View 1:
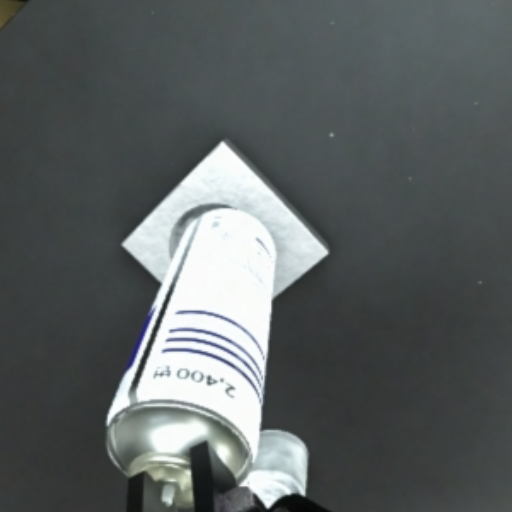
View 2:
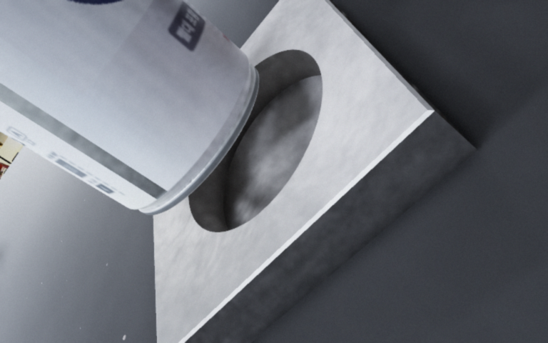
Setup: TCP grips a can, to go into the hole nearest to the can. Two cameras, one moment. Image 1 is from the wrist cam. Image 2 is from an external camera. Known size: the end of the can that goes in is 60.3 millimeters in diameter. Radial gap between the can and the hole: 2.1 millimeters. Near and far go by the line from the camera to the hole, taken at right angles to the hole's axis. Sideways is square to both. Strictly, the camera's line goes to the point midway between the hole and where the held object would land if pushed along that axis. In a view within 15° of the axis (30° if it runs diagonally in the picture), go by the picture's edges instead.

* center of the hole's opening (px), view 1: [215, 250]
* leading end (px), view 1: [228, 249]
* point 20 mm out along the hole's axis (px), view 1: [209, 260]
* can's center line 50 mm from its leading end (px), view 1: [218, 290]
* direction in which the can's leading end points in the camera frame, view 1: [0.13, -0.59, 0.80]
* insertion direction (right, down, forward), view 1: [0.17, -0.46, 0.87]
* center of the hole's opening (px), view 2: [247, 137]
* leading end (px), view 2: [196, 137]
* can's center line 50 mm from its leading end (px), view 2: [54, 30]
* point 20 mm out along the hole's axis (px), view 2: [196, 106]
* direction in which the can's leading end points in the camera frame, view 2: [0.69, 0.54, 0.47]
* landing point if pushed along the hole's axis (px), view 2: [224, 152]
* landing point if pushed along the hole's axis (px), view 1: [231, 244]

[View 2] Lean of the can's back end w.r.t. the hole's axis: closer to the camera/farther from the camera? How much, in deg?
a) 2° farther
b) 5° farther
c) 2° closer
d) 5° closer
b

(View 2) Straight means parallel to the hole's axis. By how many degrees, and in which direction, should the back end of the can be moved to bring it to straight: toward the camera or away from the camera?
5°, toward the camera

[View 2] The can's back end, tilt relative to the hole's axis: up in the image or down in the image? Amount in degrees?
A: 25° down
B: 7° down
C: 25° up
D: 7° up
D

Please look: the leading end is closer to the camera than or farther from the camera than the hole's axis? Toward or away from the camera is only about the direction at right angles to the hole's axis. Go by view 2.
farther

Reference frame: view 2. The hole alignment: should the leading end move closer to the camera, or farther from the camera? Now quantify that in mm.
closer, 8.3 mm

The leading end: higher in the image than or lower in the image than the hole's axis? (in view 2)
lower

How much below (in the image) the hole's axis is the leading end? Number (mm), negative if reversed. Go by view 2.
8.2
